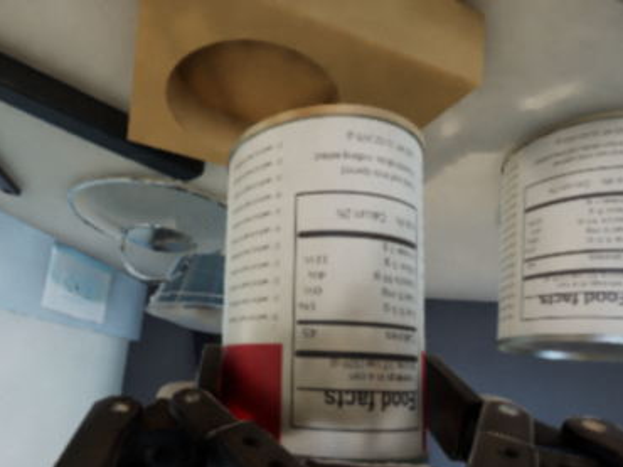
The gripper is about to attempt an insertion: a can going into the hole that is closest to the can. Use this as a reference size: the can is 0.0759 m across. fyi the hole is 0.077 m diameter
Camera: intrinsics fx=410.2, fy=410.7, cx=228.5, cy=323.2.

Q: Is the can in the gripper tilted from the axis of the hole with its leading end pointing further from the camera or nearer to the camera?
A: nearer
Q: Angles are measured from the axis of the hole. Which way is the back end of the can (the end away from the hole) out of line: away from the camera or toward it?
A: Away from the camera
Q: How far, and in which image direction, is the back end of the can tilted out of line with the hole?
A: 5° to the right
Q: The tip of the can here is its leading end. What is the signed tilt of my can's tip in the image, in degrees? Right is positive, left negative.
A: -5°
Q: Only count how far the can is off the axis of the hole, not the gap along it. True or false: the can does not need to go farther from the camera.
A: False
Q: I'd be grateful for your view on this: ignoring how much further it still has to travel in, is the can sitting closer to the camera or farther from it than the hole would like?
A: closer
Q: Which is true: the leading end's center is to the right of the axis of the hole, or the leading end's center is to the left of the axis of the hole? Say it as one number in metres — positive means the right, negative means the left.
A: 0.032
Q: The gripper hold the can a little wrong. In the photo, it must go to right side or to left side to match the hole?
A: Left side
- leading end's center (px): (320, 164)
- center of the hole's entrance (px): (251, 110)
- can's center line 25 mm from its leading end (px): (320, 224)
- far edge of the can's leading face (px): (309, 202)
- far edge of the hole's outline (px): (252, 157)
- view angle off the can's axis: 63 degrees
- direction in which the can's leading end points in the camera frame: [0.04, -0.99, 0.11]
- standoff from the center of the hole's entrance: 0.029 m
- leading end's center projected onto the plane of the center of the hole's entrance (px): (327, 99)
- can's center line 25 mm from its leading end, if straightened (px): (314, 222)
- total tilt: 5 degrees
